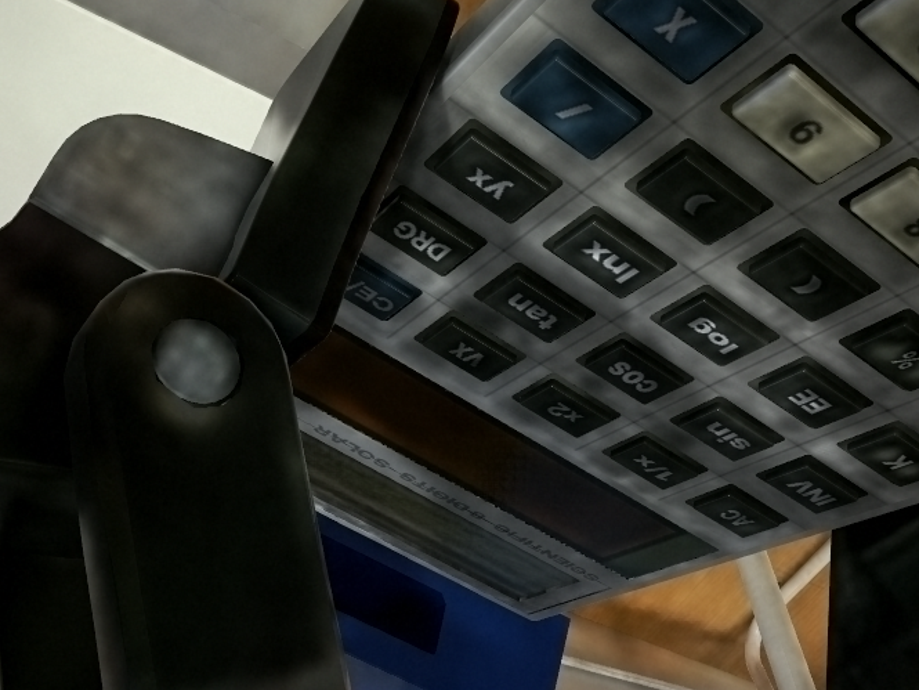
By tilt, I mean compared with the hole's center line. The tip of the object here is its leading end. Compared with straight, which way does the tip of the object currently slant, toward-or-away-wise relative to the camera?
Toward the camera
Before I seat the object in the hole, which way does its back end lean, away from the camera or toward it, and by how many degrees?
Away from the camera, by 5 degrees.
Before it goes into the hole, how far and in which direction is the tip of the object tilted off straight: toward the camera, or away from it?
5° toward the camera
